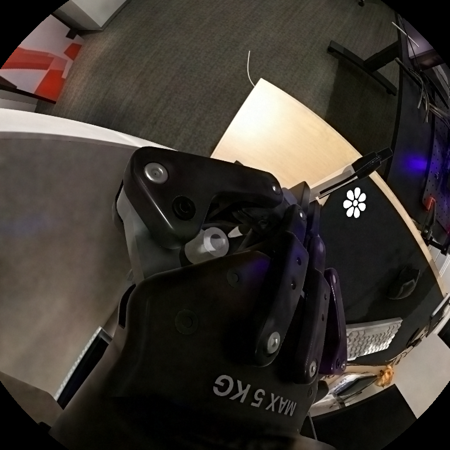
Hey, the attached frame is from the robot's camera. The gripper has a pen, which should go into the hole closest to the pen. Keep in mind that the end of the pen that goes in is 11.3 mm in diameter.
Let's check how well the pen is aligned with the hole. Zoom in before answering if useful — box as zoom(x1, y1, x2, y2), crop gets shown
zoom(170, 200, 270, 300)
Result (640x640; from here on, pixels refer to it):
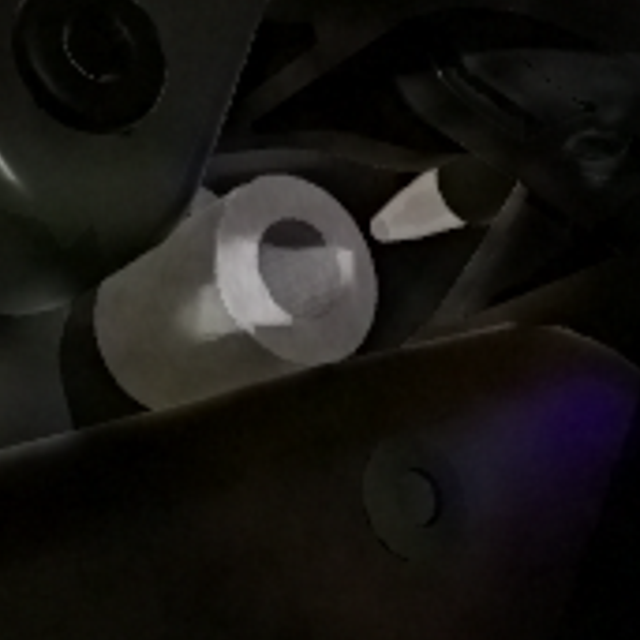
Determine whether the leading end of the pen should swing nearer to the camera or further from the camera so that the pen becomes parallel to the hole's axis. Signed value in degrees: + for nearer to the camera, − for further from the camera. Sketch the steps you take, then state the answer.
If it were straight, the pen would be seen about 46° from end-on
It's seen about 47° from end-on
Its tail end leans 47 - 46 = 1° further from the camera, so its leading end points nearer to the camera
Final answer: -1
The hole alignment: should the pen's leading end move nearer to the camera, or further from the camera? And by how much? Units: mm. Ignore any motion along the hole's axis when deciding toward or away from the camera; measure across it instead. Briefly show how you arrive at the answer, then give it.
Leading end at [379, 229], hole at [300, 268]
Gap along the axis ≈ 22.9 mm
Pushed straight in, it lands at [284, 275]
Its miss has a component of 17.7 px nearer to the camera
Scale that way ≈ 4.84 px/mm
Offset = 17.7 / 4.84 = 3.7 mm
Final answer: further, 3.7 mm
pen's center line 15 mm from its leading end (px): [453, 193]
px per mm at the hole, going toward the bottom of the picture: 6.4
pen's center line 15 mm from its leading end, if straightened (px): [452, 194]
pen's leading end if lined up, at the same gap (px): [396, 222]
